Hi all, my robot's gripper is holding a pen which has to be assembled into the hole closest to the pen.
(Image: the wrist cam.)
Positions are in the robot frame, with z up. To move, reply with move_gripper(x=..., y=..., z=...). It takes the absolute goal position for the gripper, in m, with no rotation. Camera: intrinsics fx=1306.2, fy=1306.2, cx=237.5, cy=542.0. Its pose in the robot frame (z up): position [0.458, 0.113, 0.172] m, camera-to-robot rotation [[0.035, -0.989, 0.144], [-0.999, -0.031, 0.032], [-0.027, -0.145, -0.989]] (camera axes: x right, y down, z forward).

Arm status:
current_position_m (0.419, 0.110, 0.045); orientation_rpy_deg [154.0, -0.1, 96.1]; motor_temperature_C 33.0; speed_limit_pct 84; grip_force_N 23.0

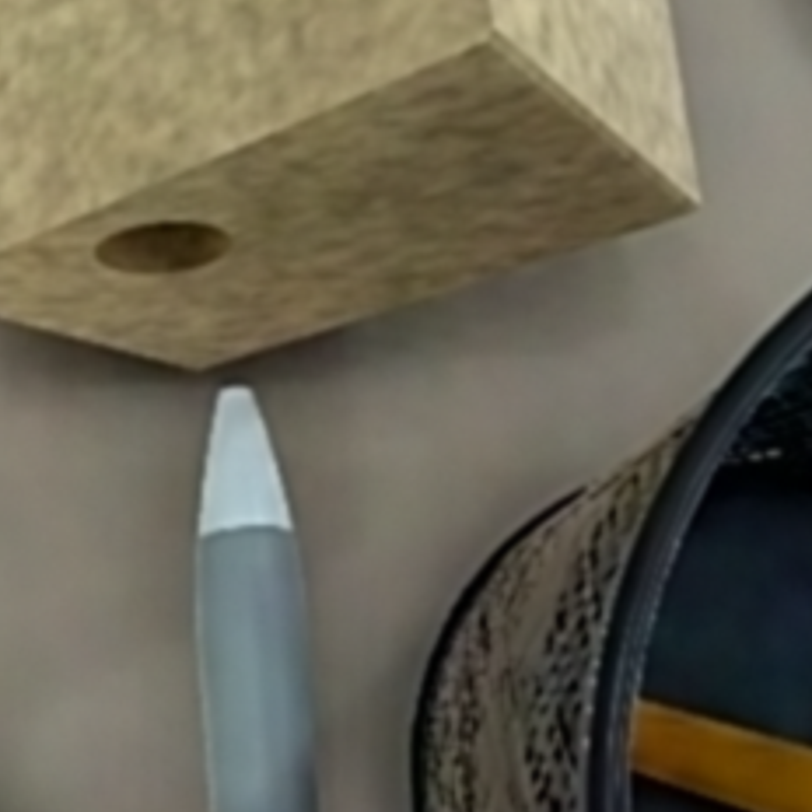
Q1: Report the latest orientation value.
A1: [154.0, -0.1, 96.1]
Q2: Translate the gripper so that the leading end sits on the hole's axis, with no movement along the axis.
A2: move_gripper(x=0.418, y=0.116, z=0.050)
